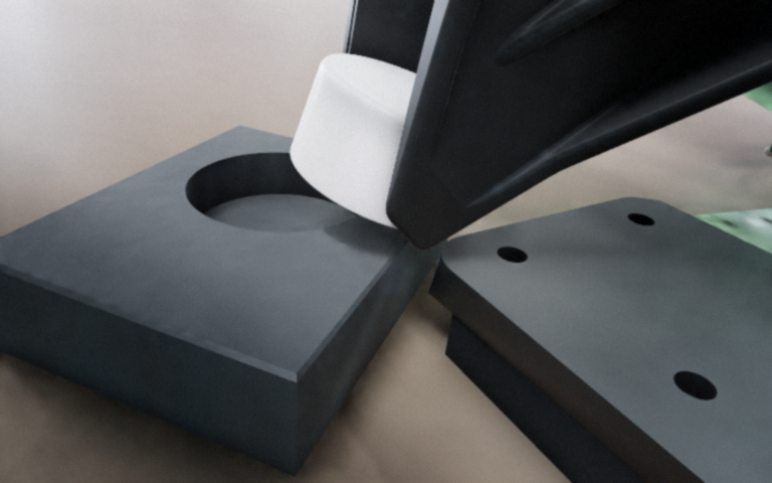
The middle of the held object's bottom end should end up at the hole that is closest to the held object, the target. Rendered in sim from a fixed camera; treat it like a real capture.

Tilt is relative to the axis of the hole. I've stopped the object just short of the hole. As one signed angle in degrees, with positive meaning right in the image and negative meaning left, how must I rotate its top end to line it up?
-16°

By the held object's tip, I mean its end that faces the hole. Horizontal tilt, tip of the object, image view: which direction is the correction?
Right

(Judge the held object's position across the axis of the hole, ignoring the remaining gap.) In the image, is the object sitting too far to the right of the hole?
Yes

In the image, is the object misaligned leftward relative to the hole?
No

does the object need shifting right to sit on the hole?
no

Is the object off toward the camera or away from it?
toward
